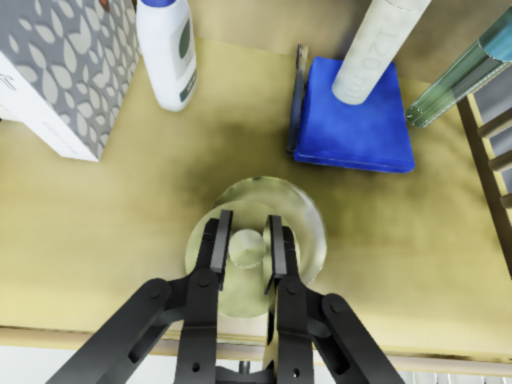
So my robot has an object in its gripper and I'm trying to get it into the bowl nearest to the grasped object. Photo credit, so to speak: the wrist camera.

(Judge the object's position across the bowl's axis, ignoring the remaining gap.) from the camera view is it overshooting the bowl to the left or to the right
to the left
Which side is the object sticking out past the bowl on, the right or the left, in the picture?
left
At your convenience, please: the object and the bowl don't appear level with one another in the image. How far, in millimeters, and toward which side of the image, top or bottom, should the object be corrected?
Toward the top, 17.6 mm
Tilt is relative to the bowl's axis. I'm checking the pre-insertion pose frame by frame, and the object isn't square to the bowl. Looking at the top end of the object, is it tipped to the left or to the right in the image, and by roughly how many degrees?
To the left, about 2°
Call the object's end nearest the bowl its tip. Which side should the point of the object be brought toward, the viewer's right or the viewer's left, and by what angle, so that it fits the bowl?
The viewer's left, 2°
